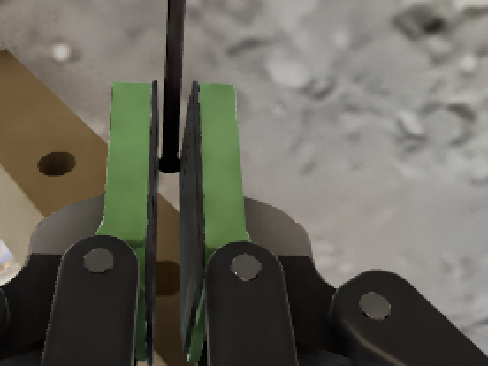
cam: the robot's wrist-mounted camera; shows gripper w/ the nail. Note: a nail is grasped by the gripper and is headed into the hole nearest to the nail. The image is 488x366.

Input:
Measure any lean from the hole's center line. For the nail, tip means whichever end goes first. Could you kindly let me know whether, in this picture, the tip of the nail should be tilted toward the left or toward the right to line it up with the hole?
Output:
The tip should be tilted toward the right.

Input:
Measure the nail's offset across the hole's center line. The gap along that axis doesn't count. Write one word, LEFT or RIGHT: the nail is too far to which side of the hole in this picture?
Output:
RIGHT

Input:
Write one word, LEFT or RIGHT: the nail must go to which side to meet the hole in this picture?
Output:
LEFT

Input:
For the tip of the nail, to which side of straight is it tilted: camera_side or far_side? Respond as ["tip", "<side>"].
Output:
["tip", "camera_side"]

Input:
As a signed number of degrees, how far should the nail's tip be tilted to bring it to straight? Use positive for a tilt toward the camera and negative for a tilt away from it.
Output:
-9.3°
